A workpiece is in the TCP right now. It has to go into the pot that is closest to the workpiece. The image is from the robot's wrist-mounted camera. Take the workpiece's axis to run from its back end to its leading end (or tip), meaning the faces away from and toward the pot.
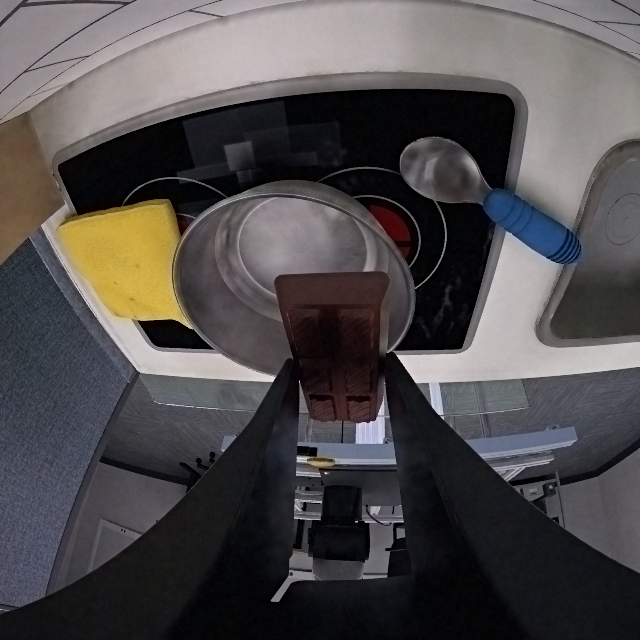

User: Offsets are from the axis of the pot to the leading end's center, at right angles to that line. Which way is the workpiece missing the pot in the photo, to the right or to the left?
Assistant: It's missing it to the right.

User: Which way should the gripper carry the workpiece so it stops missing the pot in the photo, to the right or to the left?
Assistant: It should carry it to the left.

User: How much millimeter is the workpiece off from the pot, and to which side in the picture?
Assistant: 23 mm to the right

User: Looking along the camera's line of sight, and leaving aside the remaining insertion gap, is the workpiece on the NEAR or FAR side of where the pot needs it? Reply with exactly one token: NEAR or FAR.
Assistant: NEAR

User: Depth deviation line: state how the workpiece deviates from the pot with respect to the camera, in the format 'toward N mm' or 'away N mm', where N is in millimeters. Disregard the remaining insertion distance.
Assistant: toward 17 mm

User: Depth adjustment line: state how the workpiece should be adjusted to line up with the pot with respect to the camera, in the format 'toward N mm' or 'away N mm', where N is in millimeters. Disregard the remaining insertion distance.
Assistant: away 17 mm
